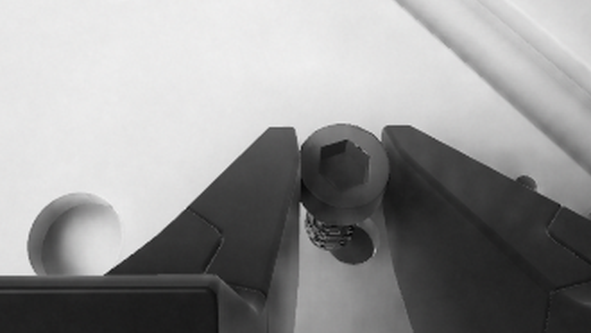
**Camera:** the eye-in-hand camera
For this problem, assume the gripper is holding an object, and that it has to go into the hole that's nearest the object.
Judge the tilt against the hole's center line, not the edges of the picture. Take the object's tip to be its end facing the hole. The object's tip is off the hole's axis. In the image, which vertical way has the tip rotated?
Down
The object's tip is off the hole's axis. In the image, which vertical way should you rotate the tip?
Up
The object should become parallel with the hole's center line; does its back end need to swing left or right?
Left
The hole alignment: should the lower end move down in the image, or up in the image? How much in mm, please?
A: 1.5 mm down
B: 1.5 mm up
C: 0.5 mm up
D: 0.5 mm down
A
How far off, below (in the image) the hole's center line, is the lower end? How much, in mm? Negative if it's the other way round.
-1.5
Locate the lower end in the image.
(329, 226)
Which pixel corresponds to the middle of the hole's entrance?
(352, 237)
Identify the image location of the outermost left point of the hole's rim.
(326, 238)
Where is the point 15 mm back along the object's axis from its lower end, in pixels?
(336, 196)
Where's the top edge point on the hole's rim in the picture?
(350, 212)
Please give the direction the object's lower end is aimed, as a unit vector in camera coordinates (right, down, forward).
[0.03, 0.51, 0.86]
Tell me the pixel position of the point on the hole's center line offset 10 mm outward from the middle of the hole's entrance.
(355, 224)
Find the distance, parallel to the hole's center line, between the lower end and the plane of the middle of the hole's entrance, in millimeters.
Can't tell exactly when looking along the axis: roughly 0 to 11 mm. A look from the side would settle it.
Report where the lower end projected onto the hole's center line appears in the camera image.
(352, 235)
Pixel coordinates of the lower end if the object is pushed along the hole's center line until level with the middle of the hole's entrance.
(328, 229)
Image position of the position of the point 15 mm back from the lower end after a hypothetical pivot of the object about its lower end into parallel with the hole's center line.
(331, 204)
